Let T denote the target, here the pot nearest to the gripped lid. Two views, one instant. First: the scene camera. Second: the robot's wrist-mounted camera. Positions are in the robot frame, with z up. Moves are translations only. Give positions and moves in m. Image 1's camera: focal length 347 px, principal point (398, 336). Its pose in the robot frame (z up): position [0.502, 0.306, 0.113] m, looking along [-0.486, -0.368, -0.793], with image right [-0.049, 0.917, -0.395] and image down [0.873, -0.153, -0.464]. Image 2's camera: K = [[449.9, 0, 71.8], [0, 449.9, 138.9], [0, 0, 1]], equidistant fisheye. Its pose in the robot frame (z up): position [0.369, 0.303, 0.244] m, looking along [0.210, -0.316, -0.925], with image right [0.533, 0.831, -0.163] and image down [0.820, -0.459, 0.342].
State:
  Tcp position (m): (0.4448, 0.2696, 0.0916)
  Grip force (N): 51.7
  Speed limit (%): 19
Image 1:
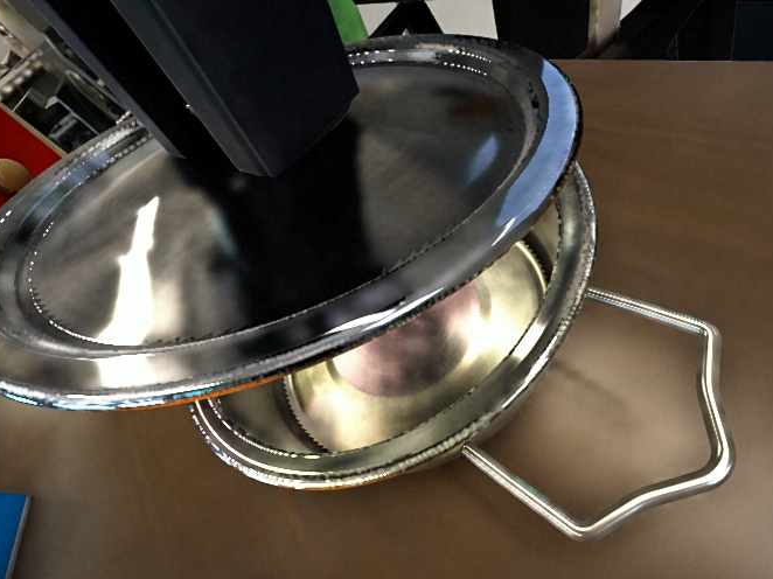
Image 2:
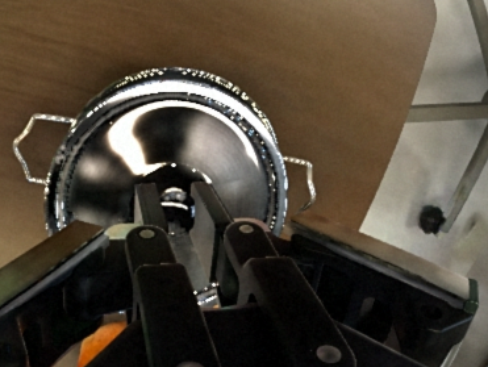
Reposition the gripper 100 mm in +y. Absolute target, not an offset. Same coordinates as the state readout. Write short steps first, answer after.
Now at (0.4448, 0.2696, 0.0916)
Move by (0.0000, 0.1000, 0.0000)
x: 0.4448 + 0.0000 = 0.4448
y: 0.2696 + 0.1000 = 0.3696
z: 0.0916 + 0.0000 = 0.0916
Final answer: (0.4448, 0.3696, 0.0916)
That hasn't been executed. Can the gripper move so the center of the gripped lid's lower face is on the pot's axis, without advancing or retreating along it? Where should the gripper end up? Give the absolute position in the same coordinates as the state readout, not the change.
(0.4459, 0.2706, 0.0916)
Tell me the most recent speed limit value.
19%
